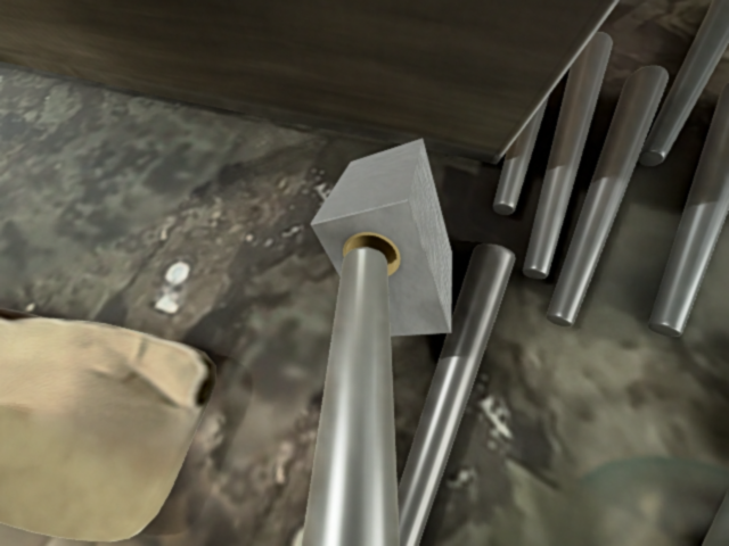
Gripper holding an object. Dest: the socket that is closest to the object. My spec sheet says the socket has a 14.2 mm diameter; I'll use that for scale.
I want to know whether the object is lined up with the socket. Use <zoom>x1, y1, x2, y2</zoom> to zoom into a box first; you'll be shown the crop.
<zoom>170, 160, 470, 460</zoom>
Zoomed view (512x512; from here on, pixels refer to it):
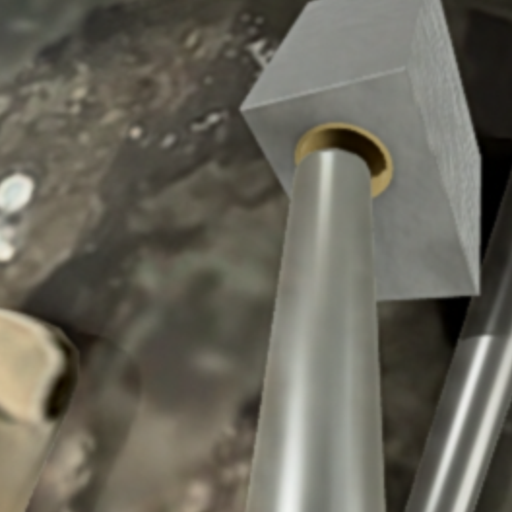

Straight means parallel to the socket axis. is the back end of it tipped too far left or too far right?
right

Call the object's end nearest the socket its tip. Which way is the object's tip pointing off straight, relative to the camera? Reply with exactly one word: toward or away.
toward

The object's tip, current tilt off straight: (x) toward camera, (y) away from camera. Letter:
x

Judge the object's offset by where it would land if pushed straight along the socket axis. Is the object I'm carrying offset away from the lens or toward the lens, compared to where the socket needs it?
It's offset toward the lens.

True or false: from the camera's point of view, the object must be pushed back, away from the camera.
True
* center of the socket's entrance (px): [343, 165]
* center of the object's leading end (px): [332, 170]
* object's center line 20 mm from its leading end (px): [326, 306]
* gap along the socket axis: 9.1 mm
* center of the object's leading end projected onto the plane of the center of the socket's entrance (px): [345, 132]
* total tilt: 15°
